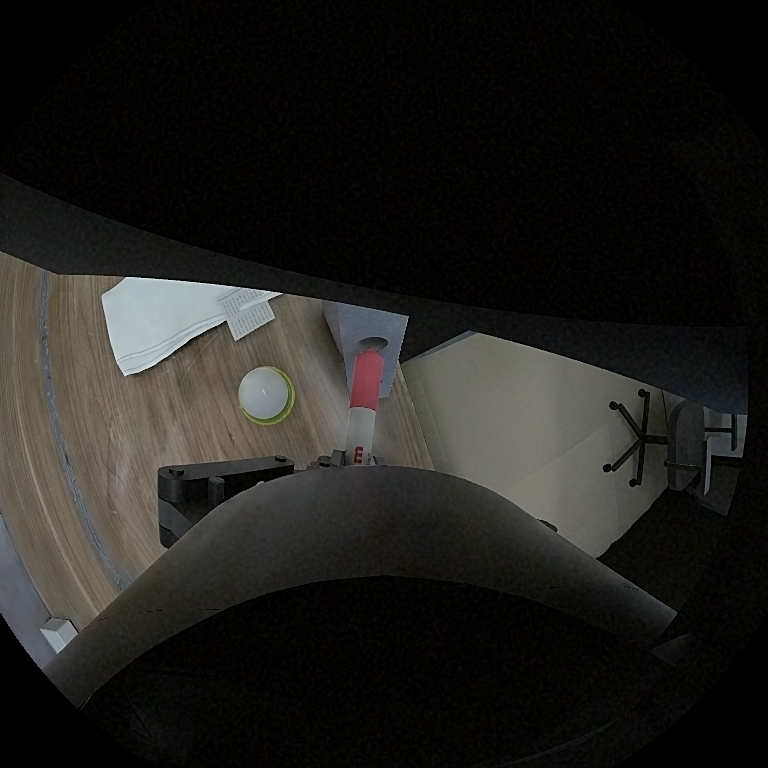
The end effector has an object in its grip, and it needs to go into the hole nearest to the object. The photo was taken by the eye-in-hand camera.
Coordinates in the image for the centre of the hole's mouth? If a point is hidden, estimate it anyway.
(371, 344)
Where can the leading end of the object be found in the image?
(370, 352)
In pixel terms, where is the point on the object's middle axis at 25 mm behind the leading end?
(365, 389)
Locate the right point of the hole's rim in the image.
(388, 342)
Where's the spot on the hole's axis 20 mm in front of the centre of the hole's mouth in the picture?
(375, 374)
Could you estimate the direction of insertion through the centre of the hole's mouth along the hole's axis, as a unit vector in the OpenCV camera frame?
[-0.14, -0.93, 0.33]
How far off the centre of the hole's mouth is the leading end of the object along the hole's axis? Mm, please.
3.1 mm
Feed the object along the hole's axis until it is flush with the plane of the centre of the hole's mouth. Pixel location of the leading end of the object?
(370, 348)
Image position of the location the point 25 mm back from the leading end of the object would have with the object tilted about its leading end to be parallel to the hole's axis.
(375, 389)
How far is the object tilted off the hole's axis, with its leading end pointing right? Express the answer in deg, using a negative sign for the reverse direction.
14
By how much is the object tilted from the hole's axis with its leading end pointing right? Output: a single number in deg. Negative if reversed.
14
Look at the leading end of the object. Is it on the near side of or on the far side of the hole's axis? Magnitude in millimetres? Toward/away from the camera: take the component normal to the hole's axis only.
Far side, 4.1 mm
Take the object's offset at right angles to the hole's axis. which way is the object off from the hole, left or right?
left
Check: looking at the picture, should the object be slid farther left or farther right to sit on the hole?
Farther right
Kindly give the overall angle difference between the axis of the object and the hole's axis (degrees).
14°
